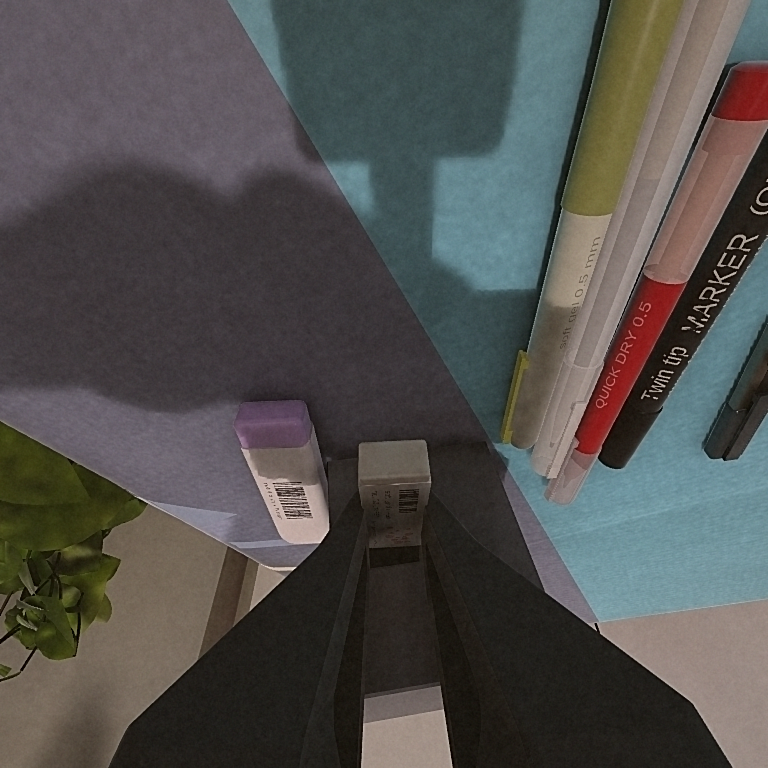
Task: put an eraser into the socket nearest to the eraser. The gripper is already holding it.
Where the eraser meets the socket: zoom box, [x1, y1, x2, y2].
[250, 430, 460, 640]
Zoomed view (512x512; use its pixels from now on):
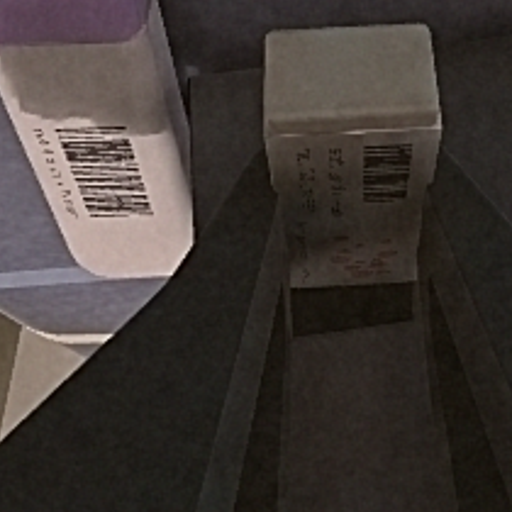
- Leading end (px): [350, 250]
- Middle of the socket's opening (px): [355, 277]
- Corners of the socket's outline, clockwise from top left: [278, 240], [417, 220], [438, 316], [288, 339]
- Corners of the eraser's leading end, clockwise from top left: [290, 217], [405, 211], [412, 283], [292, 290]
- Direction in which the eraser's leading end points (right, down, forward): [0.02, 0.62, 0.79]
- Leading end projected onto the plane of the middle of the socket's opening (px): [350, 261]

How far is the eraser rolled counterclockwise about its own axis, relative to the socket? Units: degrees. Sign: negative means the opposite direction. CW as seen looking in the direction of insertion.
-5

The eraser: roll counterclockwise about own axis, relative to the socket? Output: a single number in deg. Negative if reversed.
-5

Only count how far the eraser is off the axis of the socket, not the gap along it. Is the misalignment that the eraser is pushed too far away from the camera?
Yes

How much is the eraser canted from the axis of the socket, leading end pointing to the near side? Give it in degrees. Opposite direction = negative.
-8

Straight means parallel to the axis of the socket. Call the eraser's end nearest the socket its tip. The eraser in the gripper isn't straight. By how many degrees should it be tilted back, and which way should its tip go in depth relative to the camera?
8°, tip toward the camera
